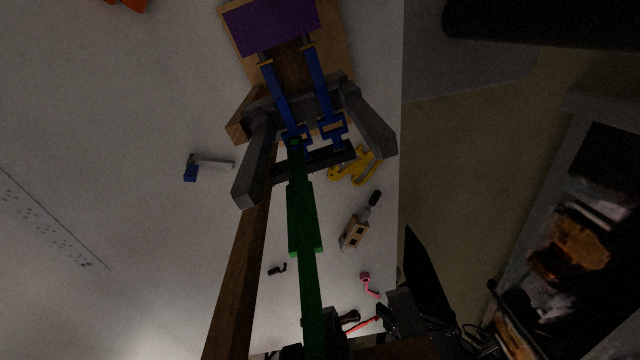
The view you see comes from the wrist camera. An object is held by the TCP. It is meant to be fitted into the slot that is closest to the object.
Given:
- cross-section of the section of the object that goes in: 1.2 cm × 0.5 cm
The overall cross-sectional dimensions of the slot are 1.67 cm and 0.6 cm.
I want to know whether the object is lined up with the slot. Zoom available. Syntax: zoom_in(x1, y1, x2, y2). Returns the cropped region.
zoom_in(240, 90, 340, 190)
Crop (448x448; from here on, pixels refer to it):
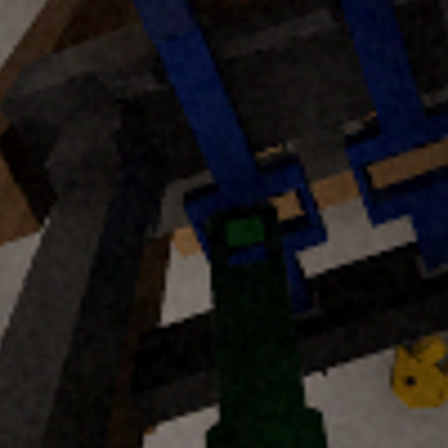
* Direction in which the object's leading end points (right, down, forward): [-0.14, -0.66, 0.74]
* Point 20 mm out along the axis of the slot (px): [257, 273]
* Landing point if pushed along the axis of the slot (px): [242, 206]
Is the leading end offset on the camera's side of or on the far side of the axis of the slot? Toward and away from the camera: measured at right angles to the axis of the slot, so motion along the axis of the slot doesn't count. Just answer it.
Camera's side
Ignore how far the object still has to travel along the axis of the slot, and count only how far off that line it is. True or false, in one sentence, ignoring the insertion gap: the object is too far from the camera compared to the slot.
False, it is not too far from the camera.
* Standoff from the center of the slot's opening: 1.5 mm
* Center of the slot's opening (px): [256, 224]
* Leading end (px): [242, 210]
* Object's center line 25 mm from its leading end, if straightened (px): [242, 273]
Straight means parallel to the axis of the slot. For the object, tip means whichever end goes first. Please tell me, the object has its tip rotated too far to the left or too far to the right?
Too far to the left.
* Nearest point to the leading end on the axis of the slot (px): [256, 227]
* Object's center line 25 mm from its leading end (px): [251, 294]
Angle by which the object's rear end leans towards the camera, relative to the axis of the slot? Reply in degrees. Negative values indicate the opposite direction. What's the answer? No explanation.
-9
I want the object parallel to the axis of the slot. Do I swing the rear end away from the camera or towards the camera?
Towards
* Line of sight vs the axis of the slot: 23°
